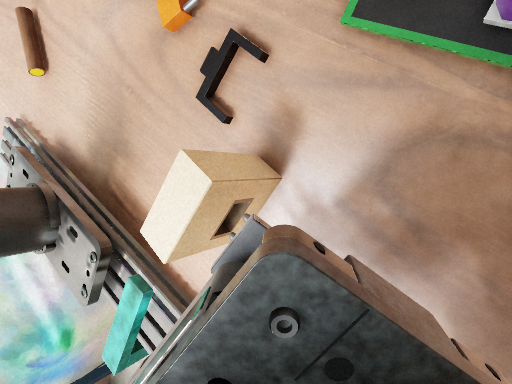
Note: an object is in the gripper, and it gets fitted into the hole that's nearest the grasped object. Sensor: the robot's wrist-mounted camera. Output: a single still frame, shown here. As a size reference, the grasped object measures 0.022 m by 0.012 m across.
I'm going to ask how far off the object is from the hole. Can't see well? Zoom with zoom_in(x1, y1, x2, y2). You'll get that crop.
zoom_in(180, 160, 280, 260)
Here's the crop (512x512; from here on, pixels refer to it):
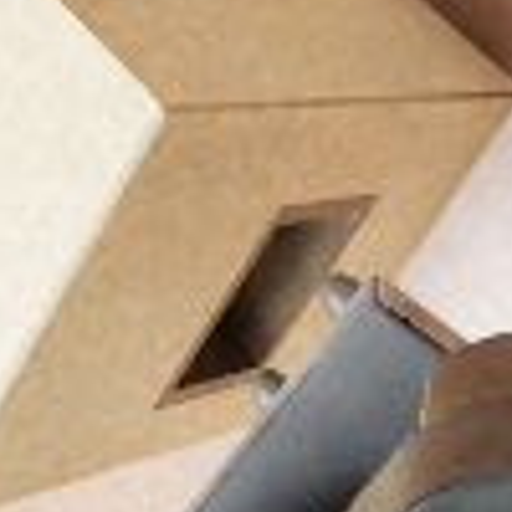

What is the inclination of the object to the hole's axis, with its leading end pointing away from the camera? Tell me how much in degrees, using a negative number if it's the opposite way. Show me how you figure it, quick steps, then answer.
If it were straight, the object would be seen about 69° from end-on
It's seen about 67° from end-on
Its rear end leans 69 - 67 = 2° toward the camera, so its leading end points away from the camera
Final answer: 2

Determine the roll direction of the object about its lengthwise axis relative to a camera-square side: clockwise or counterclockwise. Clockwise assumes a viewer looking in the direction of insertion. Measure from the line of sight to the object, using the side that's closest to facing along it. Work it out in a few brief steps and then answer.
Across its leading end, its midline runs from [250, 392] to [340, 267]
Square to the camera, that would run from [232, 388] to [355, 273]
So it's rolled about 26° counterclockwise
Final answer: counterclockwise

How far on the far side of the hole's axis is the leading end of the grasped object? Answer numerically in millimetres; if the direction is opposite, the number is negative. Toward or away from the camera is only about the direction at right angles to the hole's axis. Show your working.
Leading end at [294, 330], hole at [267, 301]
Gap along the axis ≈ 8.8 mm
Pushed straight in, it lands at [246, 278]
Its miss has a component of 31.4 px toward the camera
Scale that way ≈ 3.39 px/mm
Offset = 31.4 / 3.39 = 9.3 mm
Final answer: -9.3
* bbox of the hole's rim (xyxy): [172, 212, 361, 391]
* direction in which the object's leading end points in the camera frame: [-0.65, -0.63, 0.43]
